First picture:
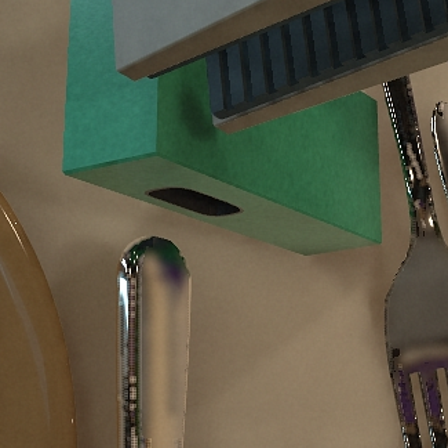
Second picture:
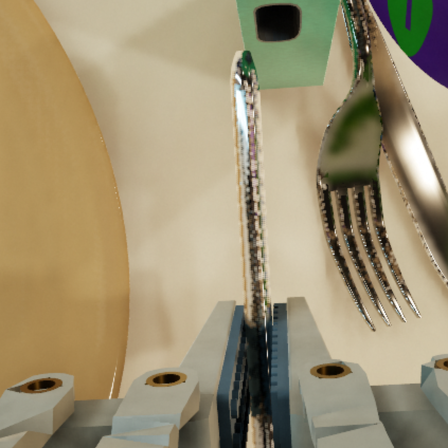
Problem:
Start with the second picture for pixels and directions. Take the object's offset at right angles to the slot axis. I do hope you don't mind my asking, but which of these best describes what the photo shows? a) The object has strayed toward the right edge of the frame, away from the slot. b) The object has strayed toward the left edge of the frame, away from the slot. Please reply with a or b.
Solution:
b

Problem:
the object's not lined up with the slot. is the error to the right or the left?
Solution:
to the left

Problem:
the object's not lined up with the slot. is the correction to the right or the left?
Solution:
to the right

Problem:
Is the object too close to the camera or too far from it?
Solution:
Too close

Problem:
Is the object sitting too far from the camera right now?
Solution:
No

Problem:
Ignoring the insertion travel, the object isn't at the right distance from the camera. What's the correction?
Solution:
Move it farther from the camera.
